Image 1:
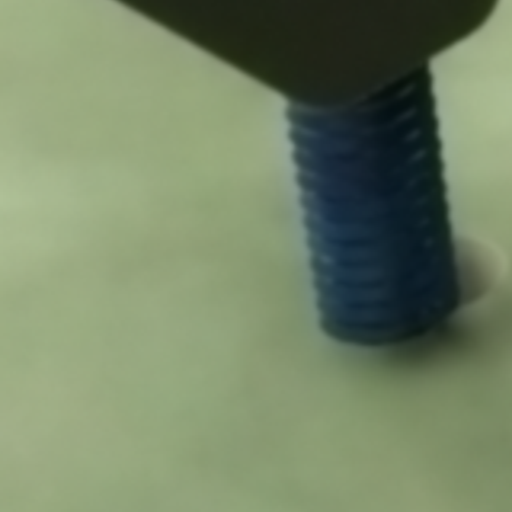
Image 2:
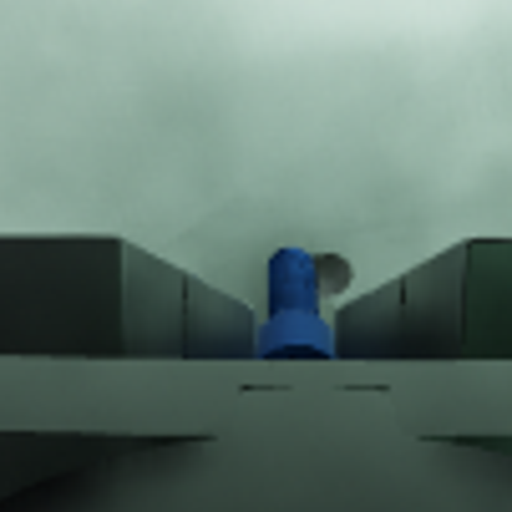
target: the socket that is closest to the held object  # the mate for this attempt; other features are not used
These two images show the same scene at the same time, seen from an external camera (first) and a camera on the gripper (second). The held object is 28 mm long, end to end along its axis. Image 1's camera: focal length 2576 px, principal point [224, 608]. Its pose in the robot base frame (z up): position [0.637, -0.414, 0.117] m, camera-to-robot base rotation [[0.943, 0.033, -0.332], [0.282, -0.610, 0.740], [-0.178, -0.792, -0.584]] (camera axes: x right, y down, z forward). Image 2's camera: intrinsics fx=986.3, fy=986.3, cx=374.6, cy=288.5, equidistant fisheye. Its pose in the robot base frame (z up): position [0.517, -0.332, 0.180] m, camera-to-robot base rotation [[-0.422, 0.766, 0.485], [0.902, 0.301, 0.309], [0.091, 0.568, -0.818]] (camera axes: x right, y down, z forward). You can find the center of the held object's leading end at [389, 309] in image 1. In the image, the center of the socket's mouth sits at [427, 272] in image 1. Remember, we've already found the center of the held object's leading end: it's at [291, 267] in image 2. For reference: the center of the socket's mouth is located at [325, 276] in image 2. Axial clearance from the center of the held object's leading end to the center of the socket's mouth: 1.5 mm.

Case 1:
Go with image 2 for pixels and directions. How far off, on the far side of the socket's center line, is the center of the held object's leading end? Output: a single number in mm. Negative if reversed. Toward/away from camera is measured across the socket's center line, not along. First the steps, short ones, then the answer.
Image 2: leading end at [291, 267], socket at [325, 276]
Image 1: leading end at [389, 309], socket at [427, 272]
Let g be the gap along the axis, d the offset away from image 2's camera, and s the offset to the right in image 2
s ≈ -5.6 mm
In image 2 it looks -2.0 mm out along the axis: 0.56 g + 0.83 d + 0.03 s = -2.0
In image 1 it looks -1.6 mm out along the axis: 0.87 g + 0.07 d + 0.48 s = -1.6
Solving: g = 1.5 mm, d = -3.2 mm
Final answer: -3.2
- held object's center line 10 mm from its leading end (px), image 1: [366, 146]
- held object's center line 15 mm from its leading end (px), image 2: [293, 322]
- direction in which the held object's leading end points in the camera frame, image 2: [-0.09, -0.58, 0.81]
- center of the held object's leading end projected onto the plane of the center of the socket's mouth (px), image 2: [290, 262]
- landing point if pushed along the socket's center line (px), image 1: [393, 332]
